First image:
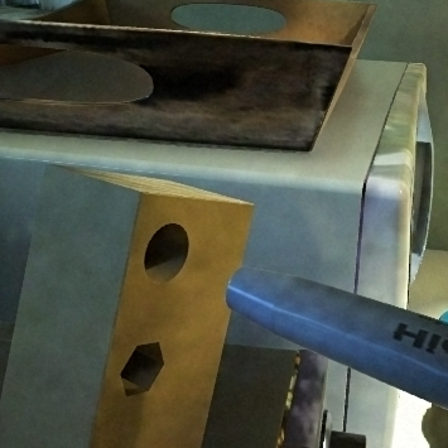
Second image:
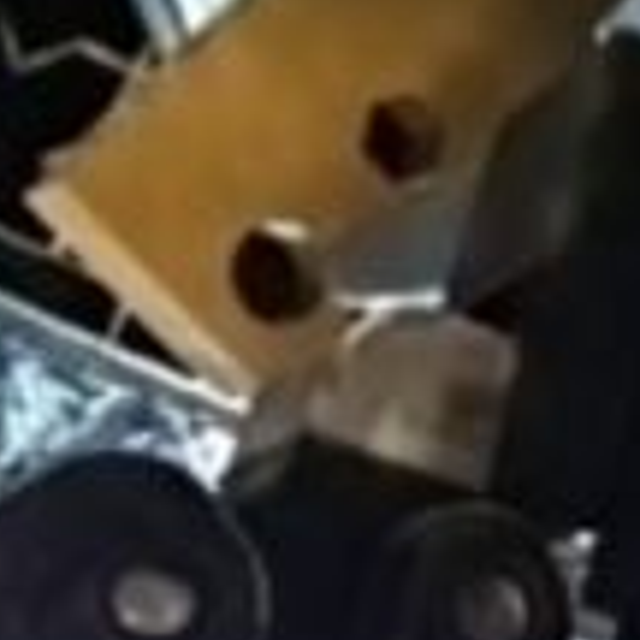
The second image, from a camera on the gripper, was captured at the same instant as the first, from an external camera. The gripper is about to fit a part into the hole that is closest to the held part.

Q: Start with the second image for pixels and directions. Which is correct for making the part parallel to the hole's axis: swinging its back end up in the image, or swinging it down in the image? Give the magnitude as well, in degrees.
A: Down, 3.4°
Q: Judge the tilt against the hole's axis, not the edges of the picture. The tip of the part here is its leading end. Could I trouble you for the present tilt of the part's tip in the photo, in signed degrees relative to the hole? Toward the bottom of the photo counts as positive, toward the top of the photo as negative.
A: +3.4°
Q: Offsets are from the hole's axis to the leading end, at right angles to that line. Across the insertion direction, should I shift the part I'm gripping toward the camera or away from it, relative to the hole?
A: I should shift it toward the camera.
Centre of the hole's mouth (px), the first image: (167, 253)
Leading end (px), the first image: (238, 287)
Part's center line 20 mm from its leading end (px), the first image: (323, 319)
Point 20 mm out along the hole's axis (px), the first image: (237, 278)
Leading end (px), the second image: (354, 269)
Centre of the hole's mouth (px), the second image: (280, 273)
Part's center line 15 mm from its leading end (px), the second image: (400, 257)
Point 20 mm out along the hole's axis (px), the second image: (333, 269)
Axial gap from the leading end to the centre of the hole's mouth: 22 mm
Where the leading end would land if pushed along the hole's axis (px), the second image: (294, 274)
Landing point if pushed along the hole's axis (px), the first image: (161, 259)
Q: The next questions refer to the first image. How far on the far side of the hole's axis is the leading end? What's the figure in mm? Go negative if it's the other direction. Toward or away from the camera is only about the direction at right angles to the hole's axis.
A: -1
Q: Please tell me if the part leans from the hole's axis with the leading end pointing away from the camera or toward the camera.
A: Toward
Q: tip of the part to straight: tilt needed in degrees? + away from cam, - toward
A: +3.7°
